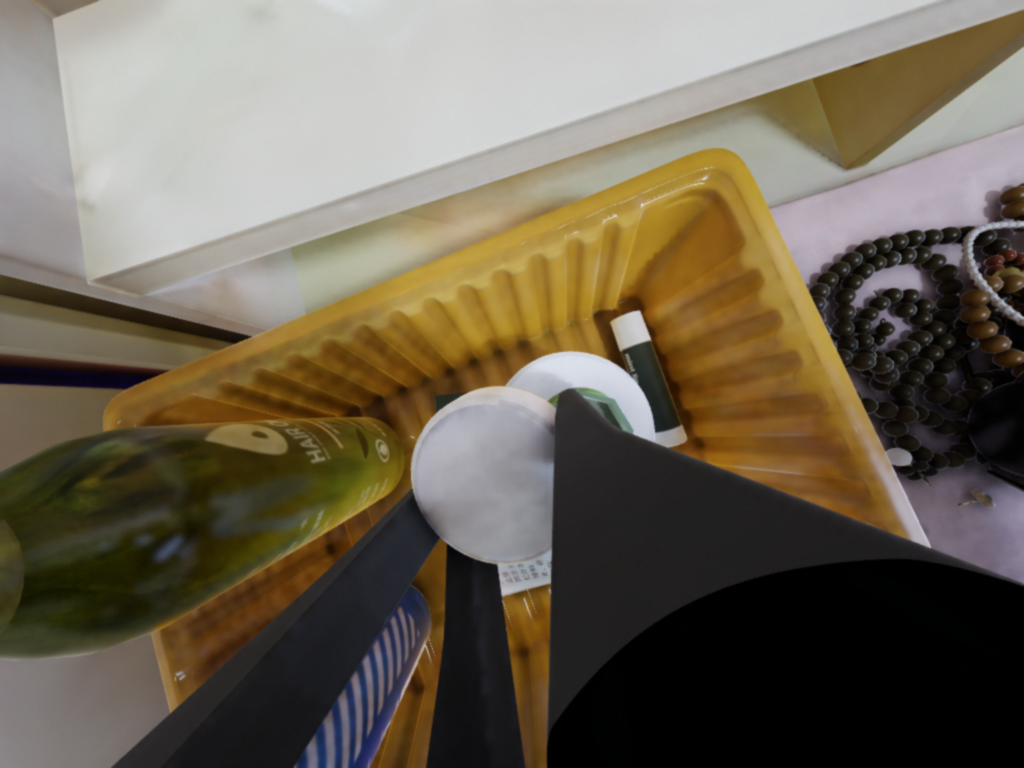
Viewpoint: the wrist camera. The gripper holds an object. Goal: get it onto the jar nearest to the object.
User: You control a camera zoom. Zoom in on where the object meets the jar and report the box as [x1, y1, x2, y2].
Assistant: [340, 310, 670, 640]
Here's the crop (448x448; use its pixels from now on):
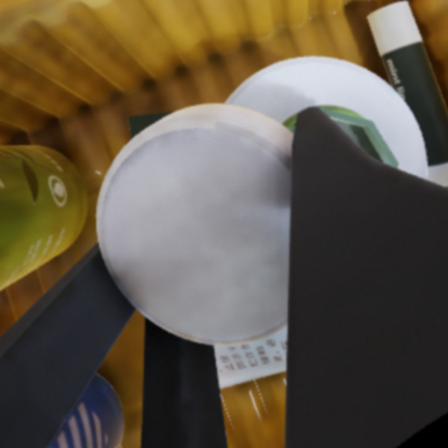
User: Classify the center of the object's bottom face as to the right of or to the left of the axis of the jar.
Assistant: left
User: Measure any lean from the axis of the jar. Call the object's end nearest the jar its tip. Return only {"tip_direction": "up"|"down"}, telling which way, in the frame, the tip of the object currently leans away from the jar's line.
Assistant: {"tip_direction": "up"}
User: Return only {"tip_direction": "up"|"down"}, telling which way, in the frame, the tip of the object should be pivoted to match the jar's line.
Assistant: {"tip_direction": "down"}
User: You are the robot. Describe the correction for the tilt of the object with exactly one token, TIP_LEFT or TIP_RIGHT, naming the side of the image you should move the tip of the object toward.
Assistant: TIP_LEFT
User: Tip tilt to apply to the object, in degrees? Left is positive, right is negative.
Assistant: +8°
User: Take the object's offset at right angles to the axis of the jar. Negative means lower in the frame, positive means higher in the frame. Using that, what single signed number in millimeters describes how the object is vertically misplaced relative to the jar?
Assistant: -3.2 mm
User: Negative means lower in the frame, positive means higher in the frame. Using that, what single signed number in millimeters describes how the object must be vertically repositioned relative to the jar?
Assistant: +3.2 mm
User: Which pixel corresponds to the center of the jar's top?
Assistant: (334, 172)
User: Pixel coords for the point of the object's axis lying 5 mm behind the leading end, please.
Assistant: (213, 222)
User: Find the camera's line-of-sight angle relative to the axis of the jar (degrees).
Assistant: 9
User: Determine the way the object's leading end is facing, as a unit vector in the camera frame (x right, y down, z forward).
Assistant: [0.22, -0.15, 0.97]
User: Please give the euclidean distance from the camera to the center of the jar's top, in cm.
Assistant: 9.6 cm
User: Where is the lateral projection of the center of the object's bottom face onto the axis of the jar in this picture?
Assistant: (362, 188)
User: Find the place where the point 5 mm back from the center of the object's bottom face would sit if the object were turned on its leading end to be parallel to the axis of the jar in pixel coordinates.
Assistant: (218, 214)
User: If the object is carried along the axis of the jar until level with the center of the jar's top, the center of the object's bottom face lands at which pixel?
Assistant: (237, 186)
